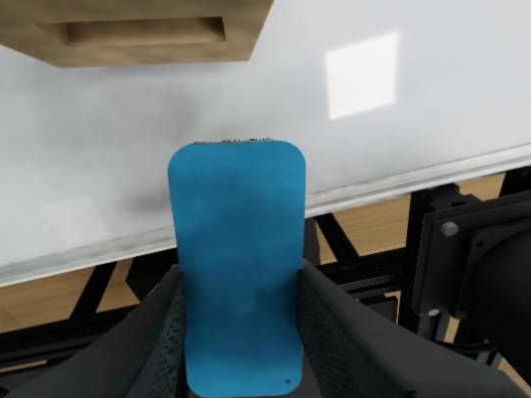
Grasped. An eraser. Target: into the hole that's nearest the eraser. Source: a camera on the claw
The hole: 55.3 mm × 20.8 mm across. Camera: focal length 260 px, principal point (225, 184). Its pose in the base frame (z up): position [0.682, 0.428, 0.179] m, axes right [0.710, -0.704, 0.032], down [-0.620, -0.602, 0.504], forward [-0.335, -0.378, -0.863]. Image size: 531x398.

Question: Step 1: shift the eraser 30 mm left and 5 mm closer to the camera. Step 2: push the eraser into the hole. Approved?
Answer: Yes. It's already straight, so go ahead.
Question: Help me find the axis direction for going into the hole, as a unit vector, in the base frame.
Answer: [0.64, 0.69, -0.32]
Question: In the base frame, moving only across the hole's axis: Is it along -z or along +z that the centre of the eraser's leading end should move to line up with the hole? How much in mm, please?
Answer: 7 mm +z
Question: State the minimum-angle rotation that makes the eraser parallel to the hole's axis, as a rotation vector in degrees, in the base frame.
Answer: [-1, 0, 0]
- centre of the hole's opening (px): (139, 33)
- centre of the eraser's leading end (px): (234, 139)
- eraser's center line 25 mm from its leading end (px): (237, 203)
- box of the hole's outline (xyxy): [38, 17, 226, 47]
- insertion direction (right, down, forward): [-0.04, -0.98, -0.20]
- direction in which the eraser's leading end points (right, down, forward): [-0.04, -0.98, -0.21]
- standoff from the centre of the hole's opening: 34 mm
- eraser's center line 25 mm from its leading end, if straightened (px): (236, 204)
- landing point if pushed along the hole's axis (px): (231, 38)
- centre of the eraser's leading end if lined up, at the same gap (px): (150, 143)
